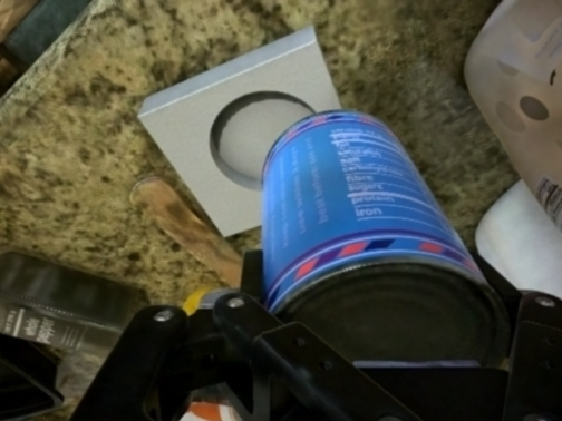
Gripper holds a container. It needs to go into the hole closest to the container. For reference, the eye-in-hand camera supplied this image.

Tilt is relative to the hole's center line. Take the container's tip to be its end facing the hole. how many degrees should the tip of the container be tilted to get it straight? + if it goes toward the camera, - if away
+8°
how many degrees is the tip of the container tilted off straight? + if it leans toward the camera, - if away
-8°
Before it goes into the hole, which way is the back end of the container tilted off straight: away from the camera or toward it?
The back end is tilted 8° toward the camera.
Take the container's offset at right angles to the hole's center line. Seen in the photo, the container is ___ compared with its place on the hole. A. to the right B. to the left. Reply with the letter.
A
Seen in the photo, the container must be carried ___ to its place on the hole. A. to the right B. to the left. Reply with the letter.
B
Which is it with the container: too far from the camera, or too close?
Too close to the camera, 23 mm.
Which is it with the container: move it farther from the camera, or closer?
Move it farther from the camera, 23 mm.
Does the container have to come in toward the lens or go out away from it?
out
